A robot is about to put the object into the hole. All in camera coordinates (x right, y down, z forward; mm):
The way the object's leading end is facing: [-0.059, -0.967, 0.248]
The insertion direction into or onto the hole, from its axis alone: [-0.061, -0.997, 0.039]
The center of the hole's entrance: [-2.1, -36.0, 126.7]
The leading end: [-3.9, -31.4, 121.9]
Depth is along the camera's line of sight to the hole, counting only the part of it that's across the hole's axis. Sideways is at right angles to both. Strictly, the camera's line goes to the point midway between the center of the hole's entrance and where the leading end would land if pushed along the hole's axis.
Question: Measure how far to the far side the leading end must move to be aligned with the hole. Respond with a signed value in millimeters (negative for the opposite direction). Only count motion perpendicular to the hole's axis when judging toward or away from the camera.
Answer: 4.6
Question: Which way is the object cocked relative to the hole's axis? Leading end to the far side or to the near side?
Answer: Far side
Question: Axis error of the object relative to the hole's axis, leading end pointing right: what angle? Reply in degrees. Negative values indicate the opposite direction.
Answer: 0
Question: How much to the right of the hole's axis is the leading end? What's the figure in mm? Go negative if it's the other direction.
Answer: -2.0
